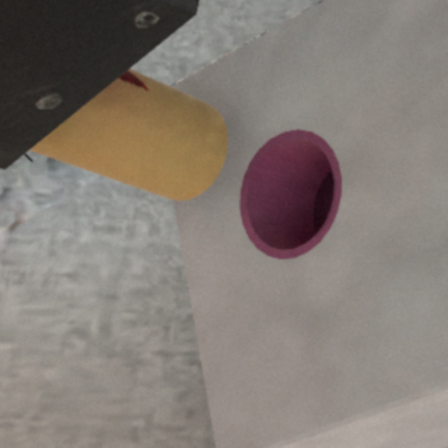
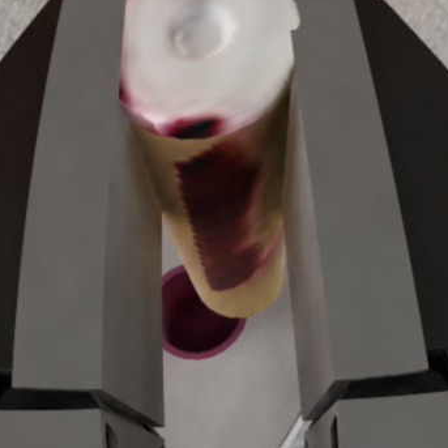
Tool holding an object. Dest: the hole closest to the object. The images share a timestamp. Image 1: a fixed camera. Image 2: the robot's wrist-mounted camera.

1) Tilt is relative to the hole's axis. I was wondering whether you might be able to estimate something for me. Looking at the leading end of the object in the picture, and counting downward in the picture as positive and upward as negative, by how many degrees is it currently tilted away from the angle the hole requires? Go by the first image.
+4.8°
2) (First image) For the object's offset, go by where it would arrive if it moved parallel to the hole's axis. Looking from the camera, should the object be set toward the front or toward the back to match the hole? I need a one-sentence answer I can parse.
It should be set toward the front.
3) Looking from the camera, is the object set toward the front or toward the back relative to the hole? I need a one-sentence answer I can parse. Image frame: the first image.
It is set toward the back.
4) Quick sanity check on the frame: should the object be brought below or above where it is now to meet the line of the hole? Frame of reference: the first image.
Below
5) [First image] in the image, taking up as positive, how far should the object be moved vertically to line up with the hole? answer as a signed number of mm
-3 mm
